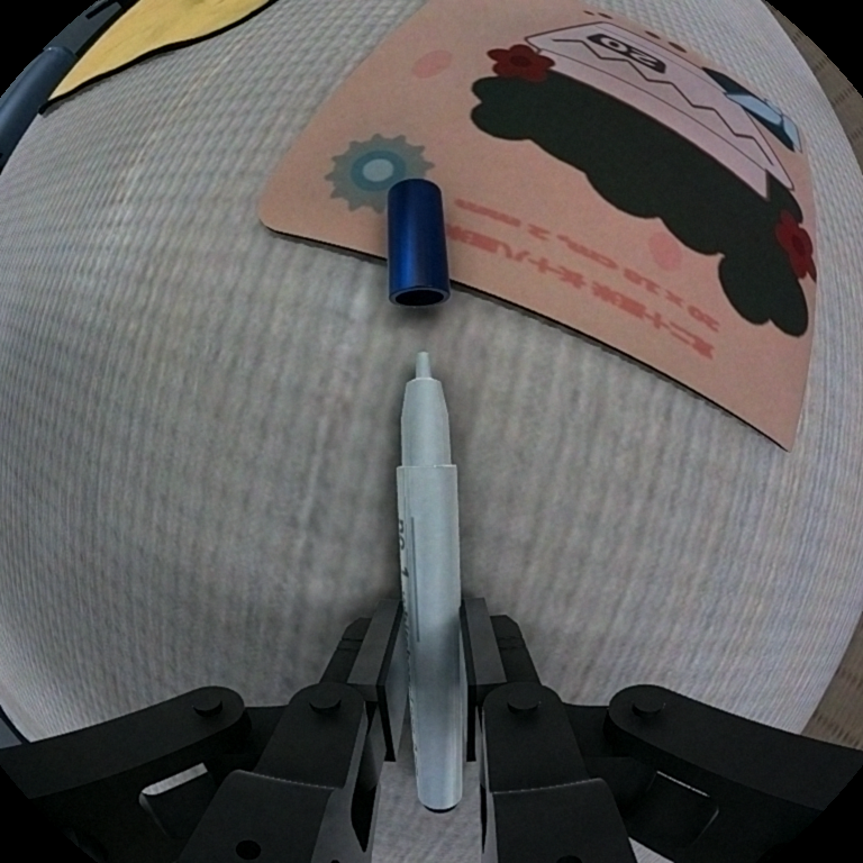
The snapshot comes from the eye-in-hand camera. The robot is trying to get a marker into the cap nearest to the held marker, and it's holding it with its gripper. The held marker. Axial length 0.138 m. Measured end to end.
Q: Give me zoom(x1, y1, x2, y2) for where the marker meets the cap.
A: zoom(280, 280, 520, 520)
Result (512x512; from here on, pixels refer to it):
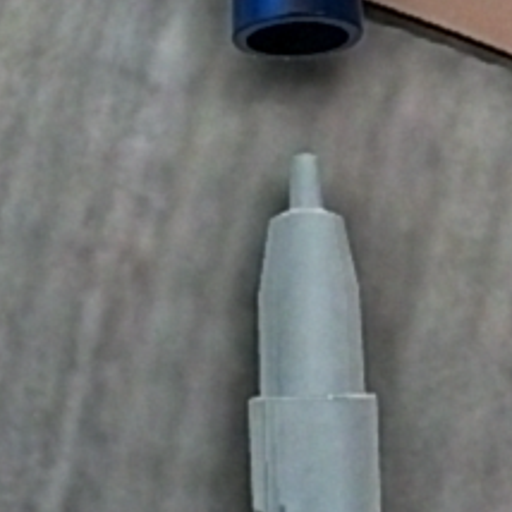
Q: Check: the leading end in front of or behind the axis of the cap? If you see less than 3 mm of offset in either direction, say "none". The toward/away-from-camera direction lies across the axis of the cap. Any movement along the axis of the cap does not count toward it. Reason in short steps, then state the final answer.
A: Leading end at (304, 157), cap at (297, 39)
Gap along the axis ≈ 13.1 mm
Pushed straight in, it lands at (298, 46)
Its miss has a component of 6.7 px away from the viewer
Scale that way ≈ 2.9 px/mm
Offset = 6.7 / 2.9 = 2.3 mm
=> none
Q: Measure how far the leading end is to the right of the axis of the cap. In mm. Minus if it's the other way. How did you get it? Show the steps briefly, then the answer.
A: Leading end at (304, 157), cap at (297, 39)
Gap along the axis ≈ 13.1 mm
Pushed straight in, it lands at (298, 46)
Its miss has a component of 0.6 px to the right
Scale that way ≈ 8.89 px/mm
Offset = 0.6 / 8.89 = 0.1 mm
=> 0.1
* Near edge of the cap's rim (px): (296, 21)
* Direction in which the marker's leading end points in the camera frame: [-0.04, -1.00, 0.07]
